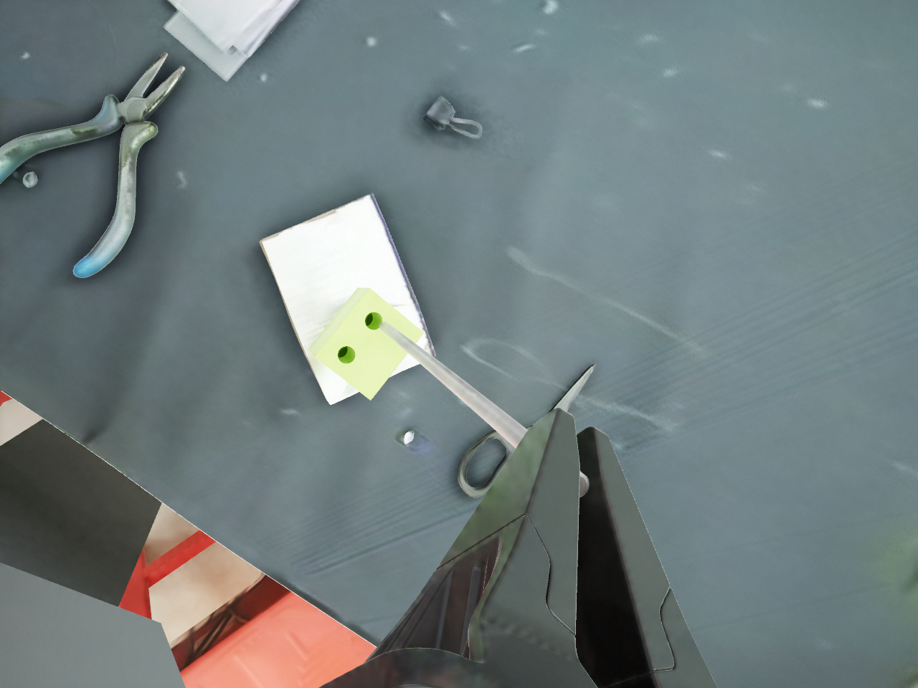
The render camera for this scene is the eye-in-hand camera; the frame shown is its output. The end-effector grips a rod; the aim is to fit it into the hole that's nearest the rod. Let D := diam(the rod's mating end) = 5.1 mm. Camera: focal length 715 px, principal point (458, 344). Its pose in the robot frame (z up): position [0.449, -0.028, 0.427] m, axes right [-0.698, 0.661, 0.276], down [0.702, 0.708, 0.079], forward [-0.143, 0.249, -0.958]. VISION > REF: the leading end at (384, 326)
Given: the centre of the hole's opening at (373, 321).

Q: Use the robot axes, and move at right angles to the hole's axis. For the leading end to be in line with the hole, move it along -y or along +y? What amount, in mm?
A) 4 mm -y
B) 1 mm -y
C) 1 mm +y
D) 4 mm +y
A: A
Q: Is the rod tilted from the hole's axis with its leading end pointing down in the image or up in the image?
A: Up
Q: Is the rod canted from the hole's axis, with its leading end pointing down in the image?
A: No
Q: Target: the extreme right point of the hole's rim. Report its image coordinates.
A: (382, 320)
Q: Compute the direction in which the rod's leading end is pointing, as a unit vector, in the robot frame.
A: [-0.07, -0.04, -1.00]
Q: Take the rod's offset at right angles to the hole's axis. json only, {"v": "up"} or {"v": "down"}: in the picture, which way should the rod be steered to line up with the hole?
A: {"v": "up"}
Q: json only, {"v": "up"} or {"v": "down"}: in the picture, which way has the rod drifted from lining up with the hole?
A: {"v": "down"}
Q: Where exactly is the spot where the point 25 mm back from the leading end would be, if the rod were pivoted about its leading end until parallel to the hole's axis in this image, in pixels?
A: (393, 329)
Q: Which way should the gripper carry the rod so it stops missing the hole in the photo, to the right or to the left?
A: It should carry it to the left.
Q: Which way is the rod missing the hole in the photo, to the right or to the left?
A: It's missing it to the right.
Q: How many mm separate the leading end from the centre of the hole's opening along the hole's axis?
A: Unclear from nearly end-on: about 0 to 36 mm. A side view would settle it.
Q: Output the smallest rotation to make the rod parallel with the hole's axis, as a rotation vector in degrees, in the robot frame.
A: [2, -4, 0]
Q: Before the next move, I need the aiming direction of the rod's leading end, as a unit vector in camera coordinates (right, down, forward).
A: [-0.26, -0.15, 0.95]
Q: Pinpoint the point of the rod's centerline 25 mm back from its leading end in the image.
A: (392, 333)
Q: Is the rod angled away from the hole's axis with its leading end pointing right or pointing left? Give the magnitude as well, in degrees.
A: 1° right
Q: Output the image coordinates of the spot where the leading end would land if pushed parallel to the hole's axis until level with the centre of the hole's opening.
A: (380, 325)
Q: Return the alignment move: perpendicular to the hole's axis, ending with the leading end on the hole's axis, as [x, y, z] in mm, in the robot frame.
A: [0.9, -3.8, 0.0]
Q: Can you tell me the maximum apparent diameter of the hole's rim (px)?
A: 18
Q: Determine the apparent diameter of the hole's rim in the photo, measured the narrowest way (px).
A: 18
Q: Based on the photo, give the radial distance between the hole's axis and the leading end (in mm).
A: 4
